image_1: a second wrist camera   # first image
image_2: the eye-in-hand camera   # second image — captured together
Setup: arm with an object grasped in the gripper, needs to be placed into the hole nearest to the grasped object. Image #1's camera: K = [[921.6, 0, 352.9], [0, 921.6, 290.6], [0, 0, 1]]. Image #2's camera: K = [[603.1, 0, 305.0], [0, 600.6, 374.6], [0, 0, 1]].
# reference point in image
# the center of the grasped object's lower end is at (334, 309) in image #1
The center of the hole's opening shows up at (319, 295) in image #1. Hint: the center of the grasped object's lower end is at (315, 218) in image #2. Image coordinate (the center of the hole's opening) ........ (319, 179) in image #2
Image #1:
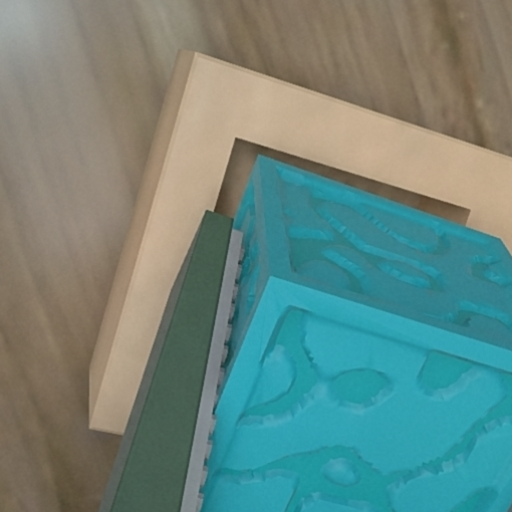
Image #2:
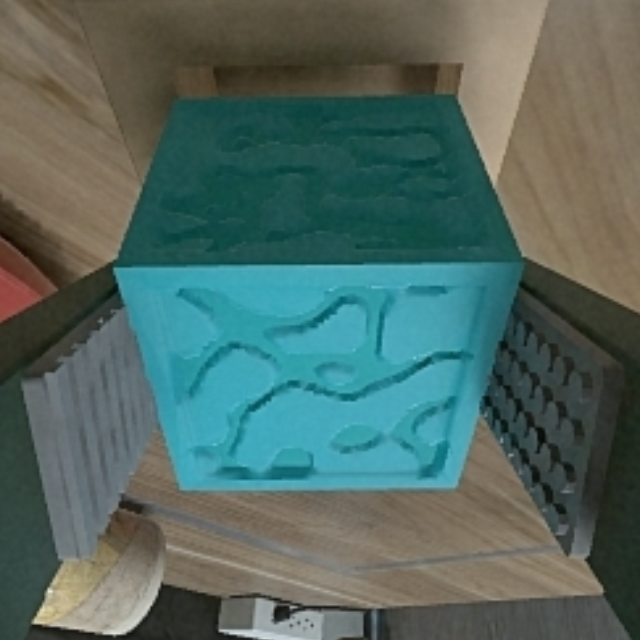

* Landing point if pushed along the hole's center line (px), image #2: (317, 180)
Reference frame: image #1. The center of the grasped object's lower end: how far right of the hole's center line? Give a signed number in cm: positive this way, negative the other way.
+0.04
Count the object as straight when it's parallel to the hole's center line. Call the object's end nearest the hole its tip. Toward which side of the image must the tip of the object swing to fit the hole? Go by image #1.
Left
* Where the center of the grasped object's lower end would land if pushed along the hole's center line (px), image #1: (321, 294)
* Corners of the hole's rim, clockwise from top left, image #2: (170, 67), (463, 63), (427, 260), (220, 258)
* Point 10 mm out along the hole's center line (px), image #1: (331, 308)
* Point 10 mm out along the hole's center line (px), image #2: (316, 213)
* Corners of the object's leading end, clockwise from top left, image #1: (258, 154), (500, 238), (398, 438), (173, 378)
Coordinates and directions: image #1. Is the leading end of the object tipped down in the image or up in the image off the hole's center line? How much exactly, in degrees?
11 degrees up
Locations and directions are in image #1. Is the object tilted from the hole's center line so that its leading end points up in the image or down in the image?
Up
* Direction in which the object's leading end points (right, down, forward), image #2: [0.00, -0.73, 0.68]
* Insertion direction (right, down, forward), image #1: [-0.26, -0.26, 0.93]
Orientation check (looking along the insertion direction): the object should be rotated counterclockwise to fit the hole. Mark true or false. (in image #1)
True
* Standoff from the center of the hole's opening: 1.13 cm
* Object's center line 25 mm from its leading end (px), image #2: (316, 294)
